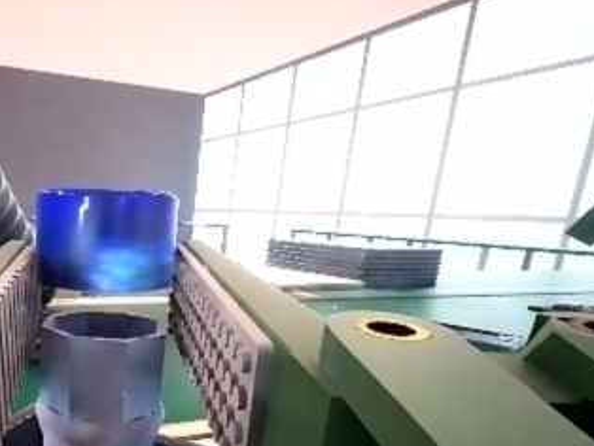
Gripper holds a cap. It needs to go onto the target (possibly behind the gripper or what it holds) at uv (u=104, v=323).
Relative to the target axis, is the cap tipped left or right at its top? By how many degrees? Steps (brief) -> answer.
Bottom at [103, 279]
20 mm back along its center line: [106, 197]
If it were straight, that would be at [107, 197]
The difference has a component of 1.2 px left
At about 4.13 px/mm, that's 1.2 / 4.13 = 0.3 mm
Its top leans asin(0.3 / 20) = 1° that way, so its bottom points right
Final answer: 1 degree left

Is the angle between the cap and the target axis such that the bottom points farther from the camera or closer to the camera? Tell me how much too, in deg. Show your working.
If it were straight, the cap would be seen about 82° from end-on
It's seen about 81° from end-on
Its top leans 82 - 81 = 1° closer to the camera, so its bottom points farther from the camera
Final answer: 1 degree farther

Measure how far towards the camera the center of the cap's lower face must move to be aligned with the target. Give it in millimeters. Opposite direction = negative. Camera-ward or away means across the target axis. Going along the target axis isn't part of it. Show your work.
Bottom at [103, 279], target at [104, 323]
Gap along the axis ≈ 7.8 mm
Pushed straight on, it lands at [102, 309]
Its miss has a component of 13.8 px farther from the camera
Scale that way ≈ 0.9 px/mm
Offset = 13.8 / 0.9 = 15.3 mm
Final answer: 15.3

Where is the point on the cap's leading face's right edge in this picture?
[172, 282]

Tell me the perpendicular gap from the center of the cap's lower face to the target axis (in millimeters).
15.3
